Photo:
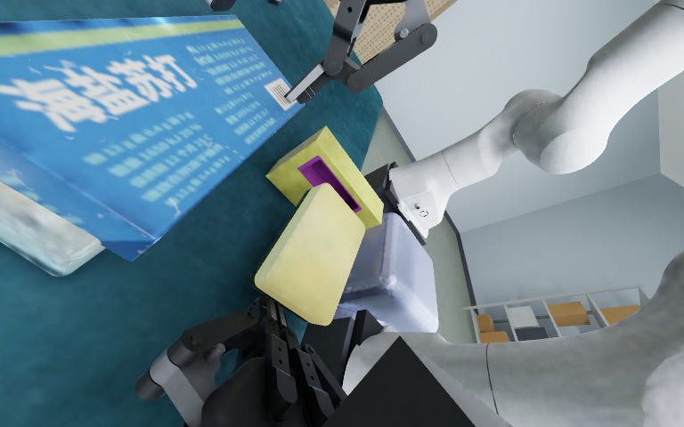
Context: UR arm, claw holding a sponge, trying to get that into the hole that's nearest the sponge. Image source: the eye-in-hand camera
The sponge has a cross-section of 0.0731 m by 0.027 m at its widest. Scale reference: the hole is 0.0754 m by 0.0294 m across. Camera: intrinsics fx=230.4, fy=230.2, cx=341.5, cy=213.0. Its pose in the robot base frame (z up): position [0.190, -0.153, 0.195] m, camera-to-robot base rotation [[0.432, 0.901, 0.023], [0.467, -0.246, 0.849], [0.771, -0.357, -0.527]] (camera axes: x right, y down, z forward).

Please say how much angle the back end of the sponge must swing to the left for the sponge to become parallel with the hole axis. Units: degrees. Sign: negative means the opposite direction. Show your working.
Leading end at (339, 207)
50 mm back along its center line: (320, 245)
If it were straight, that would be at (327, 241)
The difference has a component of 5.4 px to the left
At about 1.08 px/mm, that's 5.4 / 1.08 = 5.0 mm
Its back end leans asin(5.0 / 50) = 6° that way, so its leading end points to the right
So: -6
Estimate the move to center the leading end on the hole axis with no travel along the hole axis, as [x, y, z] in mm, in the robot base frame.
[-8.9, -4.9, -12.6]
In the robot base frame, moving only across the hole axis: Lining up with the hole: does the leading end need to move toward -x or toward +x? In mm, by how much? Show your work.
Move to the right ≈ -15.5 mm, along [0.72, 0.40, 0.57]
Move further from the camera ≈ 4.6 mm, along [0.50, 0.27, -0.82]
x: -15.5 × 0.72 + 4.6 × 0.5 = -8.9 mm
So: 8.9 mm -x
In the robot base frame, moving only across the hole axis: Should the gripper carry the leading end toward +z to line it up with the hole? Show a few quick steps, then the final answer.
Move to the right ≈ -15.5 mm, along [0.72, 0.40, 0.57]
Move further from the camera ≈ 4.6 mm, along [0.50, 0.27, -0.82]
z: -15.5 × 0.57 + 4.6 × -0.82 = -12.6 mm
So: no
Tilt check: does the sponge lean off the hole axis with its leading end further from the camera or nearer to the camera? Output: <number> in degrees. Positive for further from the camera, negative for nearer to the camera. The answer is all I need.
-11
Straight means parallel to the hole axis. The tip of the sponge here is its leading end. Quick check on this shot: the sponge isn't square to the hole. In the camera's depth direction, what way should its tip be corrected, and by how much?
Away from the camera, 11°
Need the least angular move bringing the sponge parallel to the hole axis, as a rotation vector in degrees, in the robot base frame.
[-11, -6, -1]
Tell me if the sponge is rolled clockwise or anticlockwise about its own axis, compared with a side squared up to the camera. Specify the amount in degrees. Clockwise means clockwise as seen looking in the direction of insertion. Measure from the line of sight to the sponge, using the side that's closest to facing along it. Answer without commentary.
33 degrees clockwise
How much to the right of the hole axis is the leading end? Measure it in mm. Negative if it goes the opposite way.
15.5
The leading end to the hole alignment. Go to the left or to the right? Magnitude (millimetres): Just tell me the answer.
15.5 mm left
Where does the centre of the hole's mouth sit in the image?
(331, 189)
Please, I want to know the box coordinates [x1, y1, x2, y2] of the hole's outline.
[301, 158, 359, 215]
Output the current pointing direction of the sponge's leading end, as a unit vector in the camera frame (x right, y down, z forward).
[0.35, -0.73, 0.59]
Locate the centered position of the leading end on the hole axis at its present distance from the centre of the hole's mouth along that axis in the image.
(324, 205)
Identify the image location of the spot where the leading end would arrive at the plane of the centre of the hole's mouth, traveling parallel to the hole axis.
(344, 191)
